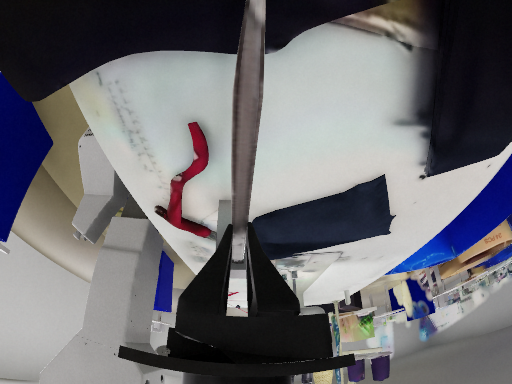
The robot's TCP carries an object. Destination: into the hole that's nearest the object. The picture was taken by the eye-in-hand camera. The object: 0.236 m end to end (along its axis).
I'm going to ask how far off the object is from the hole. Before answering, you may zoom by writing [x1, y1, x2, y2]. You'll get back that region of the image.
[190, 200, 290, 300]
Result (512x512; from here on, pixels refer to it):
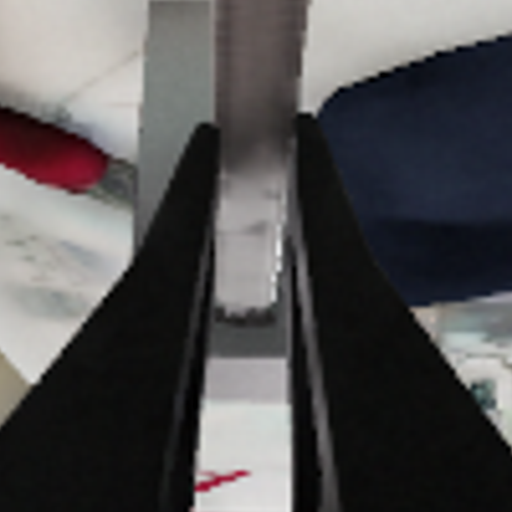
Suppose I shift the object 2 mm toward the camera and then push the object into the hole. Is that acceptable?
No. That move goes the wrong way. Move the object 2 mm away from the camera. Then guide it straight in.
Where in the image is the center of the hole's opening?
(245, 316)
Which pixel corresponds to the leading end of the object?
(245, 302)
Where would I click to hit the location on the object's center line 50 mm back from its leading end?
(250, 200)
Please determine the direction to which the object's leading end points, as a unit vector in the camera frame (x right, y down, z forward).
[-0.09, 0.59, 0.80]
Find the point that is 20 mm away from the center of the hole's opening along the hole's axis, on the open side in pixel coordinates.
(244, 283)
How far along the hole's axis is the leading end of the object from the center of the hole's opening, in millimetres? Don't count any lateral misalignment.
Unclear from this far: roughly 0 to 22 mm. A closer look would settle it.
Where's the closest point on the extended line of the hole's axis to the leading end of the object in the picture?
(244, 291)
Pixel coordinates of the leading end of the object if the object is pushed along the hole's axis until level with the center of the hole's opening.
(245, 326)
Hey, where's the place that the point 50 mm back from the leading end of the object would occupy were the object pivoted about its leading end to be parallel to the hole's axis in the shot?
(246, 194)
